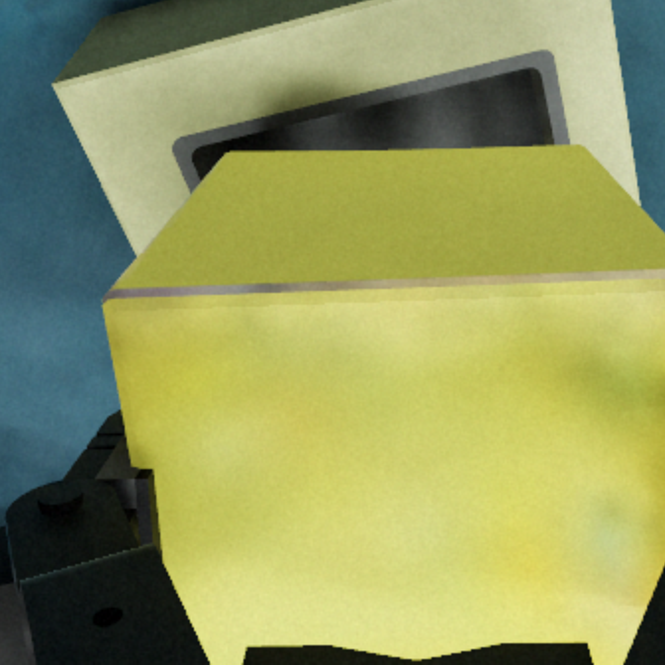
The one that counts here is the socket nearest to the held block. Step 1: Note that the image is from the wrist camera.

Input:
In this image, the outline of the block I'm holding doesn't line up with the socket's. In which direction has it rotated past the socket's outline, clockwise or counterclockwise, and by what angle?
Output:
Clockwise, 13°.
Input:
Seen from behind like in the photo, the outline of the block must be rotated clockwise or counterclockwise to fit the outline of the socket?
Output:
counterclockwise
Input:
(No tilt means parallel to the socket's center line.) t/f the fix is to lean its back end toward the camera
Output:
false
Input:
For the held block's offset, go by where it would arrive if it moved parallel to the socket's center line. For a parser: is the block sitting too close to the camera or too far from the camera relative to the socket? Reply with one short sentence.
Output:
It is too far from the camera.
